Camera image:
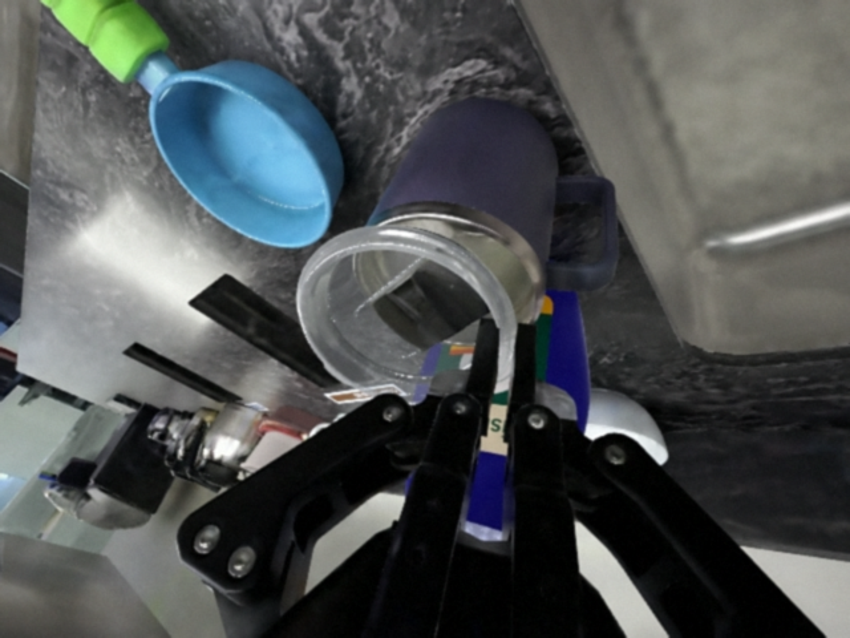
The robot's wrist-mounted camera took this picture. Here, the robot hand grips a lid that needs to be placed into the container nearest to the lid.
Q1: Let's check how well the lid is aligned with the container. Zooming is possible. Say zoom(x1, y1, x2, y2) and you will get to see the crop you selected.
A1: zoom(260, 40, 670, 450)
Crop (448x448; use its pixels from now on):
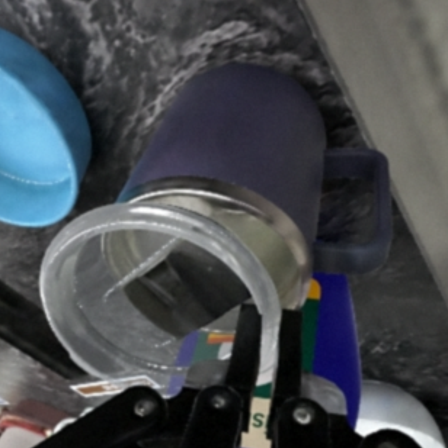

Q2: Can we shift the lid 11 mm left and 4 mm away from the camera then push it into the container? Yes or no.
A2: No. That move goes the wrong way. Swing the lid's tail end 16° away from the camera, pivoting on its leading end. Shift the lid 11 mm right and 4 mm away from the camera. Then slide it straight in.

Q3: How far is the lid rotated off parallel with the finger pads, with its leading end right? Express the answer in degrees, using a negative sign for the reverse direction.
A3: -2

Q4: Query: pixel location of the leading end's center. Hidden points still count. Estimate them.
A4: (164, 294)

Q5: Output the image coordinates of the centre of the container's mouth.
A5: (199, 276)

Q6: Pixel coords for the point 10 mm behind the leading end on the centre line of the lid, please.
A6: (158, 310)

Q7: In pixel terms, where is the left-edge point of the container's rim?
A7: (106, 244)

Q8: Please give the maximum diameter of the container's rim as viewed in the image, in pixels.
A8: 199

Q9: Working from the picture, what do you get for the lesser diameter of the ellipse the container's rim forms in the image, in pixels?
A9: 126

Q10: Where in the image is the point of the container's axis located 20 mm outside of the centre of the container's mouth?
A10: (187, 314)

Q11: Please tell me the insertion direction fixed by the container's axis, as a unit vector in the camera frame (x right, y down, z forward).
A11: [0.27, -0.79, 0.56]

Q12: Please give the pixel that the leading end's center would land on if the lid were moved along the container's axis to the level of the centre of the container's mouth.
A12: (177, 262)
